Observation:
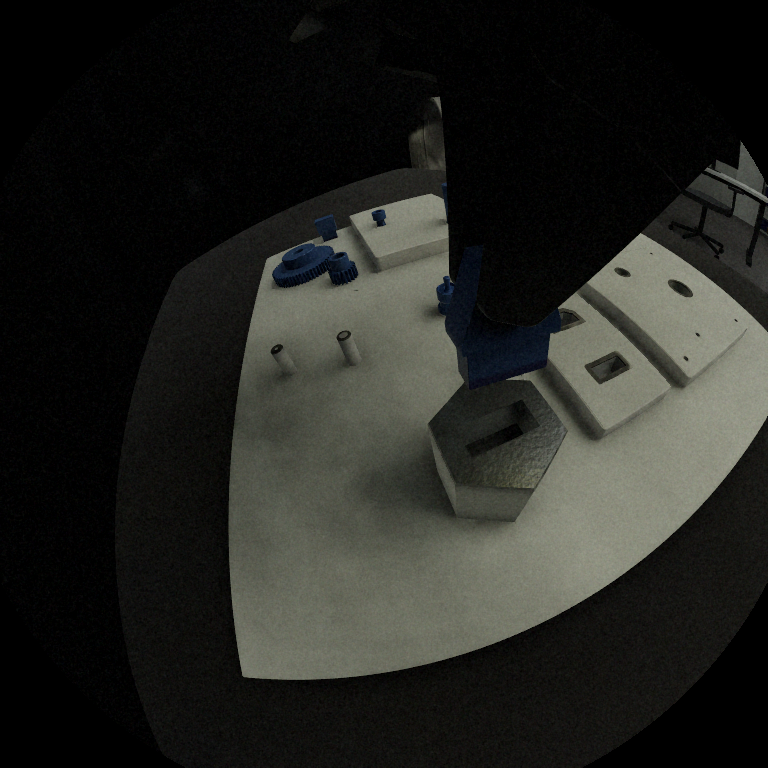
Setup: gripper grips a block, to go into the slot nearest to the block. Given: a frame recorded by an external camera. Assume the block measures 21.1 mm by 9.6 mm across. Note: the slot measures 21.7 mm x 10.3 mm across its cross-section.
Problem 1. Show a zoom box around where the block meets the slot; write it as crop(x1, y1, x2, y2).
crop(390, 310, 580, 500)
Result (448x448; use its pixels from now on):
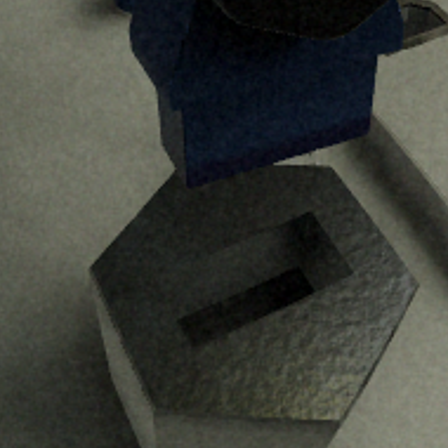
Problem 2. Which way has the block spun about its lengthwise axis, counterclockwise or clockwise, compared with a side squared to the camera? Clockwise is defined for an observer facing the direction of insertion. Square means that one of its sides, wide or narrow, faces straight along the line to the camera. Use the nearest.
counterclockwise
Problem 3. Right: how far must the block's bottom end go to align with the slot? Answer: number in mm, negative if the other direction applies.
0.5
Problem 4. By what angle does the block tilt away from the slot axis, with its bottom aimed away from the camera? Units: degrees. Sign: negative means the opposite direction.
-8
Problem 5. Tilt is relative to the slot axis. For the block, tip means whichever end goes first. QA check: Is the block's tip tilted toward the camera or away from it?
The tip is tilted 8° toward the camera.
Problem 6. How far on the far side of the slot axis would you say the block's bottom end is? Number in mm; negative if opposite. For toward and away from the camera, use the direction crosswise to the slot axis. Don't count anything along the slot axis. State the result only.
-0.2
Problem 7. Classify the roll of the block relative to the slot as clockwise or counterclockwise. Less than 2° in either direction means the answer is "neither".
clockwise
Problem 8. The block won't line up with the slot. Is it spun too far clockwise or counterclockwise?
It's spun 5° too far clockwise.
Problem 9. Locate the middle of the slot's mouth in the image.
(256, 276)
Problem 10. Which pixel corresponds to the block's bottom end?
(266, 138)
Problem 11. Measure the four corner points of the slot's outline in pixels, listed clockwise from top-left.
(155, 277), (310, 210), (354, 273), (191, 348)
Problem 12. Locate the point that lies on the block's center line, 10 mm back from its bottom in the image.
(267, 43)
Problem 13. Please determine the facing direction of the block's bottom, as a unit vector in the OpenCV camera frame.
[0.23, 0.75, 0.62]
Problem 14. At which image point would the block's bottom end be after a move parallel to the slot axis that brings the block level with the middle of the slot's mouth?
(251, 277)
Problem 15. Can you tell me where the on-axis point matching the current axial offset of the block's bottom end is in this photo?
(272, 137)
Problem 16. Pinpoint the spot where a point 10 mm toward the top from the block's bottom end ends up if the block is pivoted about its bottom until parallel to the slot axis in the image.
(272, 54)
